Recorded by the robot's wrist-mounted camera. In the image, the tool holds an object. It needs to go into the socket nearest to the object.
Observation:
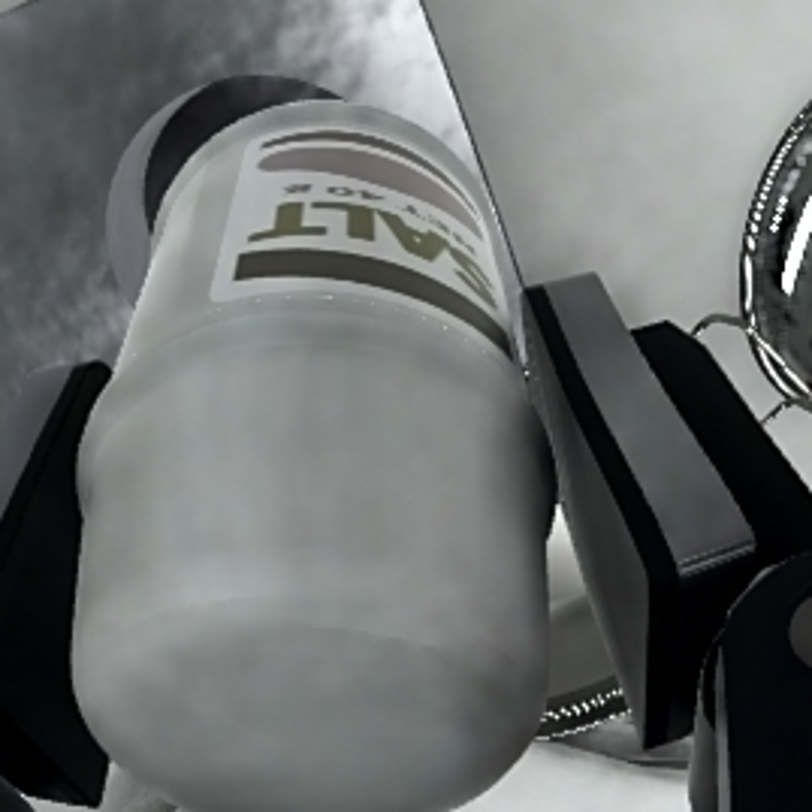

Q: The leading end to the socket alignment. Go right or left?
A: left

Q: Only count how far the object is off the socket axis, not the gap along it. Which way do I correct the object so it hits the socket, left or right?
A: left

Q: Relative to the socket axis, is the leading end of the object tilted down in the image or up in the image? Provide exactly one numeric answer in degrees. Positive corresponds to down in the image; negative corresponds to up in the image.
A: -8

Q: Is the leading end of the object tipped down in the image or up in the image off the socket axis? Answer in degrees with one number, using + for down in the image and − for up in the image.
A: -8

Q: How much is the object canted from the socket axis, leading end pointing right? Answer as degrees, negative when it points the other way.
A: 2

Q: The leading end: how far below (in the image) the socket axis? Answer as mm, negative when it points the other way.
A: -0.3

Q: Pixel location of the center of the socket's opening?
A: (260, 234)

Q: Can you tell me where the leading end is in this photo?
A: (326, 270)

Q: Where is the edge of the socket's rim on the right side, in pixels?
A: (420, 233)

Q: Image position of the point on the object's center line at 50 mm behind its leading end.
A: (308, 536)

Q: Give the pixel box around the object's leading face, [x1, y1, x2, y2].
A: [154, 98, 499, 414]

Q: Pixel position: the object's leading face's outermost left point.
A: (154, 266)

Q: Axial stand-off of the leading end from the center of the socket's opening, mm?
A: Hard to tell from nearly end-on: roughly 18 to 32 mm. A side view would settle it.

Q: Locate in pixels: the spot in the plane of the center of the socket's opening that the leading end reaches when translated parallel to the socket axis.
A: (326, 233)
